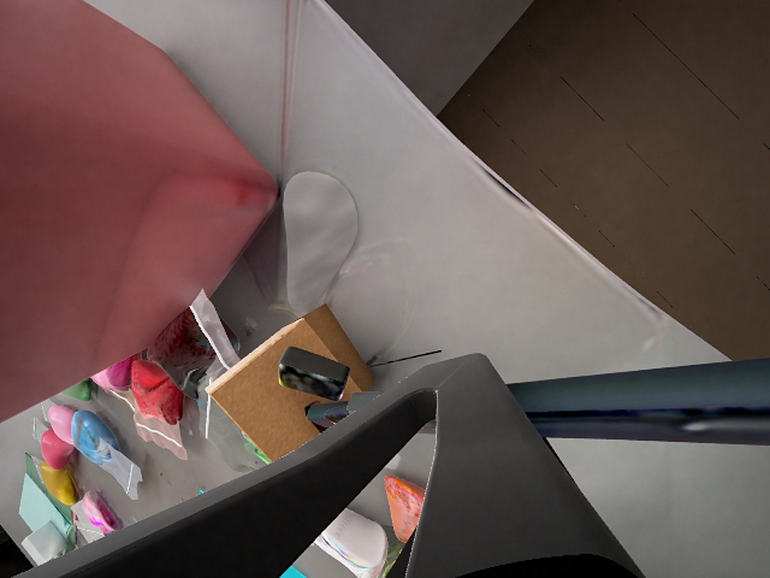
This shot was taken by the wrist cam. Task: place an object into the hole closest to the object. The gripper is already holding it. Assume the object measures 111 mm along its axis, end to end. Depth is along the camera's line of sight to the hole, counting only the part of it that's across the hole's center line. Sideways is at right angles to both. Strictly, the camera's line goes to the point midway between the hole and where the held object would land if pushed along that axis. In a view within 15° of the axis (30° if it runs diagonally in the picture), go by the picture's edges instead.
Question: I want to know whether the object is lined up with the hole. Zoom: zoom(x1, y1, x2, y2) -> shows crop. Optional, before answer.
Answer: zoom(250, 360, 380, 490)
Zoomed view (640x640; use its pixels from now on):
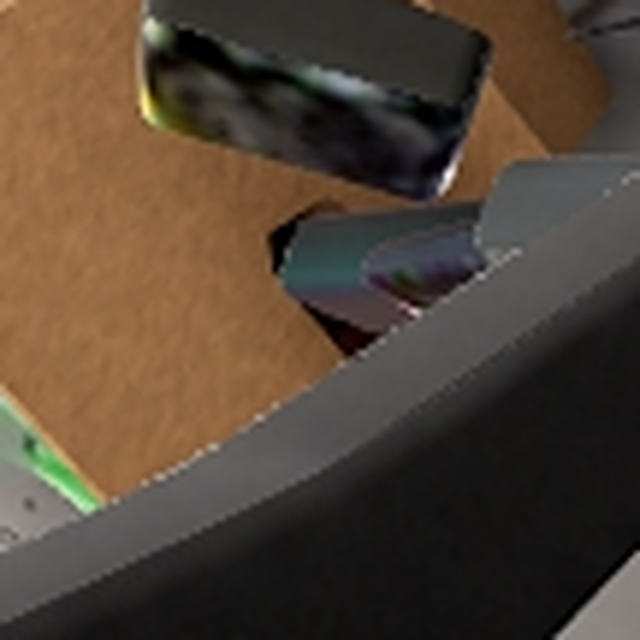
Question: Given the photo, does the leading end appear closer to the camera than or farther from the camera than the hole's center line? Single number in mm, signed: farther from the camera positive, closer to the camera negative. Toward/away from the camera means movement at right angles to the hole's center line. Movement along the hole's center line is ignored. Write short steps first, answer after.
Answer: Leading end at x=356, y=283, hole at x=352, y=290
Gap along the axis ≈ 1.5 mm
Pushed straight in, it lands at x=349, y=280
Its miss has a component of 6.1 px closer to the camera
Scale that way ≈ 12.19 px/mm
Offset = 6.1 / 12.19 = 0.5 mm
=> -0.5
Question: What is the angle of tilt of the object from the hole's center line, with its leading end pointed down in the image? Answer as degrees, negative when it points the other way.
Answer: 9
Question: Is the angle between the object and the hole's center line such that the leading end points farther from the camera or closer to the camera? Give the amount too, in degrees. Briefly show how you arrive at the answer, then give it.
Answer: Leading end at x=356, y=283
10 mm back along its center line: x=430, y=281
If it were straight, that would be at x=410, y=301
The difference has a component of 13.4 px farther from the camera
At about 12.98 px/mm, that's 13.4 / 12.98 = 1.0 mm
Its back end leans asin(1.0 / 10) = 6° that way, so its leading end points closer to the camera
=> closer, 6°
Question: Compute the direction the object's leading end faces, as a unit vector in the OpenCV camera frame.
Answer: [-0.66, 0.31, 0.68]
